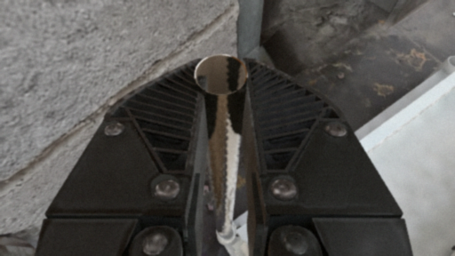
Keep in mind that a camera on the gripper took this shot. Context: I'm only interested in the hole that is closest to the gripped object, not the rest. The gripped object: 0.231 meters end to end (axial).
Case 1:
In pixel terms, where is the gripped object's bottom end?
(223, 227)
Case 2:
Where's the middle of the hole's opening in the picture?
(226, 230)
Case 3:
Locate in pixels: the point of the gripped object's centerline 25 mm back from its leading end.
(223, 222)
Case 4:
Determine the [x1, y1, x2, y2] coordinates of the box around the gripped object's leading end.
[216, 219, 231, 235]
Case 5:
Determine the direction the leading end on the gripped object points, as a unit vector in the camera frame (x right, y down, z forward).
[-0.01, 0.49, 0.87]
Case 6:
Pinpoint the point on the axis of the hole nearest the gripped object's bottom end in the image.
(226, 230)
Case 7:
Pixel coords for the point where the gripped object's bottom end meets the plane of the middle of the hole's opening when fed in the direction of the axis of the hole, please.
(223, 227)
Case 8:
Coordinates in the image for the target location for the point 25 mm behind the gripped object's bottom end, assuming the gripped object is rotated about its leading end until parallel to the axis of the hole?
(224, 223)
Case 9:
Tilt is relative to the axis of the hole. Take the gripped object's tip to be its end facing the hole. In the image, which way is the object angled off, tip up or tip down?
Tip down
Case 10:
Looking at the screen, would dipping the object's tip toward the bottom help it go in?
No
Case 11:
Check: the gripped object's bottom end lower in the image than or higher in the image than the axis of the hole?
Higher
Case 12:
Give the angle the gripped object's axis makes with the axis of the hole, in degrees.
3
